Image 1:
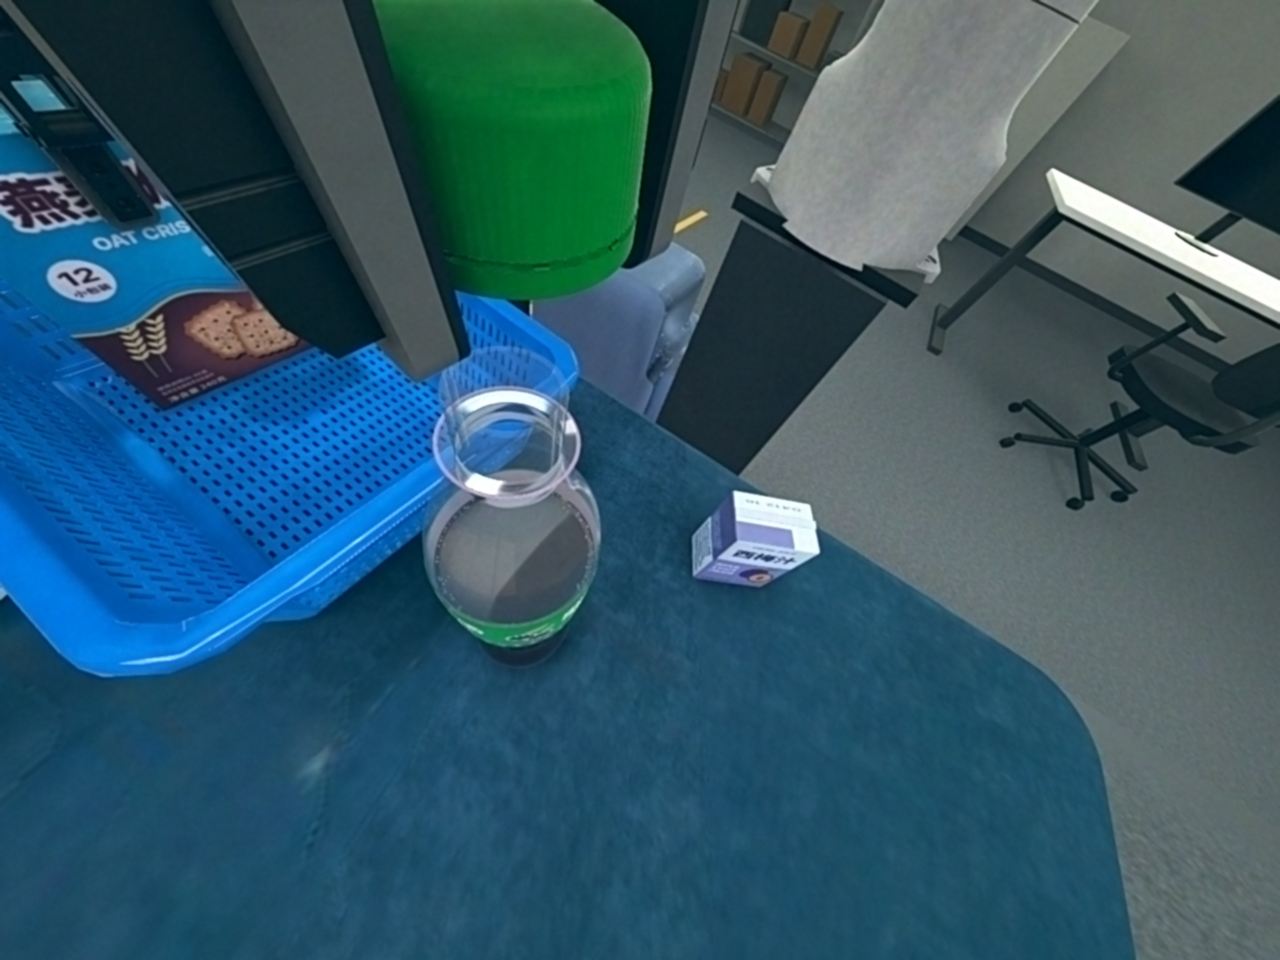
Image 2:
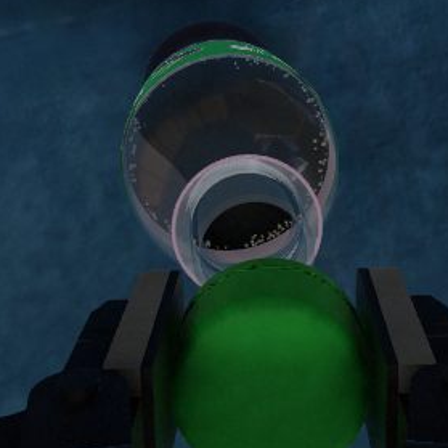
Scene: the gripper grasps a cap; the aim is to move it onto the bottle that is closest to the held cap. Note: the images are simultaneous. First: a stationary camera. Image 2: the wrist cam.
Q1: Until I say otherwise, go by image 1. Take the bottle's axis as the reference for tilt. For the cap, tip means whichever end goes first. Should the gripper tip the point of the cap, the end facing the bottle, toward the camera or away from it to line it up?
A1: Toward the camera

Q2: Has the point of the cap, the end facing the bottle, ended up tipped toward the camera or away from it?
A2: Away from it

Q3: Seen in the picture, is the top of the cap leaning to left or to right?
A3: left

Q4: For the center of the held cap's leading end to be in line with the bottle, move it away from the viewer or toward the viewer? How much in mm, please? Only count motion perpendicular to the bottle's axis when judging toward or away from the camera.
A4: 3.3 mm away

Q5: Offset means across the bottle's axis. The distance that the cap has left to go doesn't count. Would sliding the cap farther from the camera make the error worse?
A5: No
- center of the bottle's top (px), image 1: (506, 388)
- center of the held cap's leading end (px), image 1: (512, 217)
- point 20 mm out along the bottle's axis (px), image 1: (500, 299)
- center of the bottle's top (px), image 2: (253, 254)
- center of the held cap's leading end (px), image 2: (270, 346)
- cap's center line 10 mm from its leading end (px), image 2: (270, 374)
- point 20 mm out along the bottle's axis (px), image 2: (262, 291)
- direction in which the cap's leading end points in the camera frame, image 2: [-0.01, -0.16, 0.99]
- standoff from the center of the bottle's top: 33.9 mm
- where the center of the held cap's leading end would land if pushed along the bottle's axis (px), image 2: (253, 273)
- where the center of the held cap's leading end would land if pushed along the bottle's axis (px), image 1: (519, 401)

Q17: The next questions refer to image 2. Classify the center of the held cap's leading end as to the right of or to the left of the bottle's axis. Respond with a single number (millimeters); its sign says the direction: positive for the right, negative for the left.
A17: -0.9

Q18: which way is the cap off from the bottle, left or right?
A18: left
